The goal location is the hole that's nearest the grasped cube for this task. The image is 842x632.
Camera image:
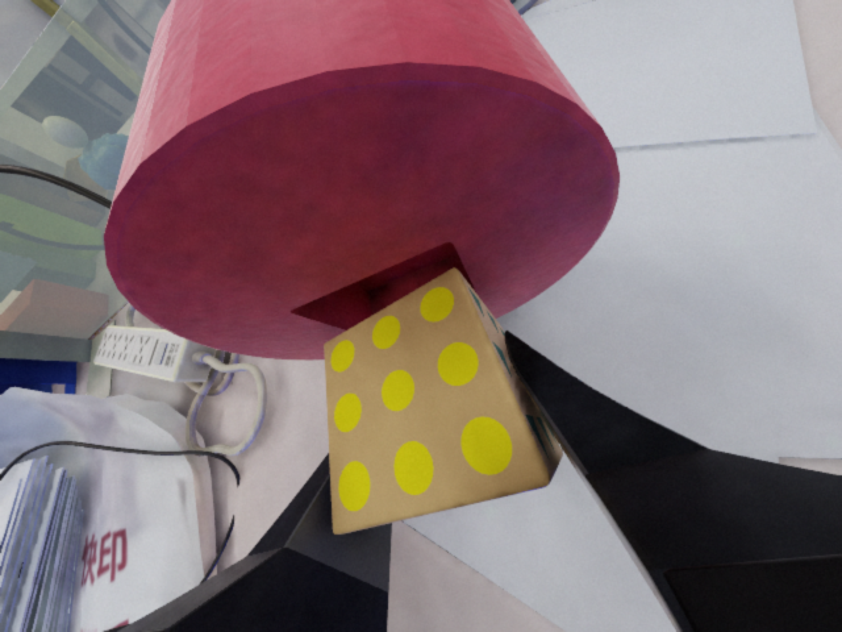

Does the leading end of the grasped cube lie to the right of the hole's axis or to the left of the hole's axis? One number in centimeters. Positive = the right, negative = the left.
0.60

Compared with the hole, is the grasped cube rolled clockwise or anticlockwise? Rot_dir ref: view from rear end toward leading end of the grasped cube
Anticlockwise

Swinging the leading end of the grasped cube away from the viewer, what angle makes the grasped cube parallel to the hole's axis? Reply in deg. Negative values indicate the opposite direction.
-11

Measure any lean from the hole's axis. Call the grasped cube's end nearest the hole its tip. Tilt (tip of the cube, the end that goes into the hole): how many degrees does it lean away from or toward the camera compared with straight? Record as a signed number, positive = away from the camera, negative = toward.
11°

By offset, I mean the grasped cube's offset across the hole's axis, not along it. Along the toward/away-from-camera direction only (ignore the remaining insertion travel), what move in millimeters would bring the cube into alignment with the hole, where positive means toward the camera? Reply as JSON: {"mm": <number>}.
{"mm": 9.4}

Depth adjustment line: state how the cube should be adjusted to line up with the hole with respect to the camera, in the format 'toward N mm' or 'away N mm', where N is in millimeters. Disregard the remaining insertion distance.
toward 9.4 mm

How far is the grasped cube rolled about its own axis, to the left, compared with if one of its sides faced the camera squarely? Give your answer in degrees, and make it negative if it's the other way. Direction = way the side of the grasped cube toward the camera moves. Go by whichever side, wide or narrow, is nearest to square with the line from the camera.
23

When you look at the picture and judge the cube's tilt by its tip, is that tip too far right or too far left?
The tip is too far left.

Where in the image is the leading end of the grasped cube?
(422, 332)

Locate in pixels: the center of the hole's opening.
(401, 306)

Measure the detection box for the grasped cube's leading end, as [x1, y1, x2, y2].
[321, 263, 500, 369]

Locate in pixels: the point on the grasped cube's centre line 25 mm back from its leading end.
(438, 388)

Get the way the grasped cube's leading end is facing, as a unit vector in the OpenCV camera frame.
[-0.24, -0.82, 0.52]

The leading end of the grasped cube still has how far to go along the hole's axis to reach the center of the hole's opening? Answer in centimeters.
1.00 cm

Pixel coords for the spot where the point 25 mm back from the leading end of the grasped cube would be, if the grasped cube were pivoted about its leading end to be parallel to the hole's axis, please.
(437, 391)

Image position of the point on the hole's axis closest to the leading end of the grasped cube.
(407, 329)
